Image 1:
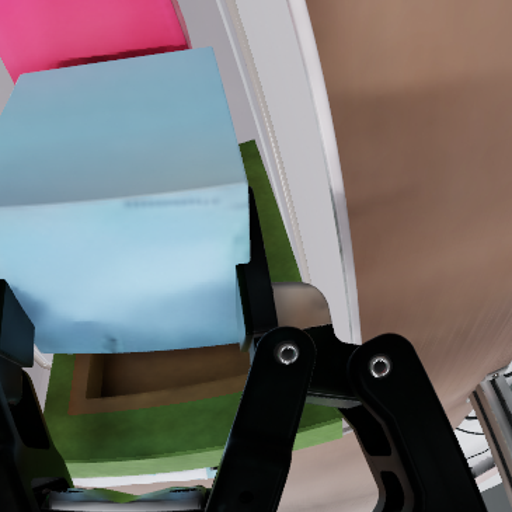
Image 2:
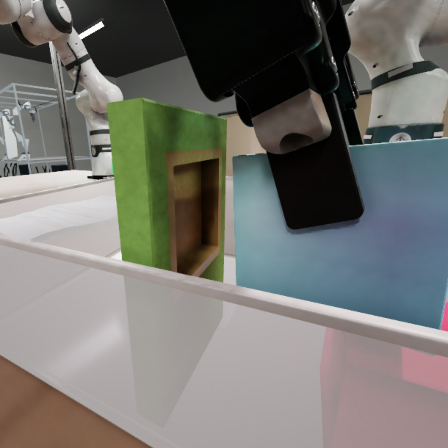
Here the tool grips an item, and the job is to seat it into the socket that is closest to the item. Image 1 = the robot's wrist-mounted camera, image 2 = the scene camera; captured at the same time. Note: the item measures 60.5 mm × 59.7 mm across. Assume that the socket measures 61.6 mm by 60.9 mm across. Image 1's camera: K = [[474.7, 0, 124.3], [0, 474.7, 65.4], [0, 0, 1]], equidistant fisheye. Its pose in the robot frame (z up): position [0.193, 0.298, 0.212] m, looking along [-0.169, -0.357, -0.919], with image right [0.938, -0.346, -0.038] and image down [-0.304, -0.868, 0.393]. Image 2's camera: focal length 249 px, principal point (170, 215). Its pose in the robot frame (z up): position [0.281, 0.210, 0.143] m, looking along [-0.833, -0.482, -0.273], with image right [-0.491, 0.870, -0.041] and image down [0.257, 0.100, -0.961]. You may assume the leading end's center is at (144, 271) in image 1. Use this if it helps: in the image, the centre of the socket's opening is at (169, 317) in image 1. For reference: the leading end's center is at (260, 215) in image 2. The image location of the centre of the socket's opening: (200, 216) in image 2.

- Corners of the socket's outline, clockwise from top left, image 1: (99, 273), (238, 240), (263, 369), (85, 399)
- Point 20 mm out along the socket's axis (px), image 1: (152, 286)
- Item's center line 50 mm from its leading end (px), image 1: (113, 150)
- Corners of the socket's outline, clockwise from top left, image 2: (173, 165), (219, 157), (217, 247), (177, 290)
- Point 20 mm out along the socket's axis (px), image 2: (235, 219)
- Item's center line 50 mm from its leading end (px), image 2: (393, 225)
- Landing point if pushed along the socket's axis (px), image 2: (199, 209)
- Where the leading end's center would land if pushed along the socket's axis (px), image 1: (173, 325)

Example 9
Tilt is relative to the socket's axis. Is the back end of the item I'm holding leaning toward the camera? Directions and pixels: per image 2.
Yes.

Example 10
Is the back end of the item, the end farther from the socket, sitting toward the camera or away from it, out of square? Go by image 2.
Toward the camera

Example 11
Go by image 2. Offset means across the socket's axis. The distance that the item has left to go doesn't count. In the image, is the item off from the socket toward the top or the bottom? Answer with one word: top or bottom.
top

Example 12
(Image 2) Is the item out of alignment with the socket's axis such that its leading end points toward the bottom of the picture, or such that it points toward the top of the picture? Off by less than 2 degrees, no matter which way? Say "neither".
neither

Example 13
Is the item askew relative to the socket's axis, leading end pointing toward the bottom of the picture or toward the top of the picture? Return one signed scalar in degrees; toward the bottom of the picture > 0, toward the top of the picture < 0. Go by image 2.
1

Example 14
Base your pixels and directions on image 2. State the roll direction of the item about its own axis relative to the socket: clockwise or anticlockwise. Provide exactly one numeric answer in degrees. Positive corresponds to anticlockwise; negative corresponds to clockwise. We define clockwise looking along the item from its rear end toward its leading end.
-1

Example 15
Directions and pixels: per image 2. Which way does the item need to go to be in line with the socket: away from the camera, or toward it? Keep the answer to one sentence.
It needs to go away from the camera.

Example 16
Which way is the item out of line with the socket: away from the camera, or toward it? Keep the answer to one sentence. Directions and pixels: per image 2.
It is out of line toward the camera.

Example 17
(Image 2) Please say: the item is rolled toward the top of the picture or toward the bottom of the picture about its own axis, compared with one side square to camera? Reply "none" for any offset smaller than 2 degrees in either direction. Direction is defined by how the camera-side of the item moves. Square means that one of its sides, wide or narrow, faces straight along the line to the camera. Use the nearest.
Down

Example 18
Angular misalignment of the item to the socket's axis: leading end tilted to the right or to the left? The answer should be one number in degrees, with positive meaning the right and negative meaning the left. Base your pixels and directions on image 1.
-8

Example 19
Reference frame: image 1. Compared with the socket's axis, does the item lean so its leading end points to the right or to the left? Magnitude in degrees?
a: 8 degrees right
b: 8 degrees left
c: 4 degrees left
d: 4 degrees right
b
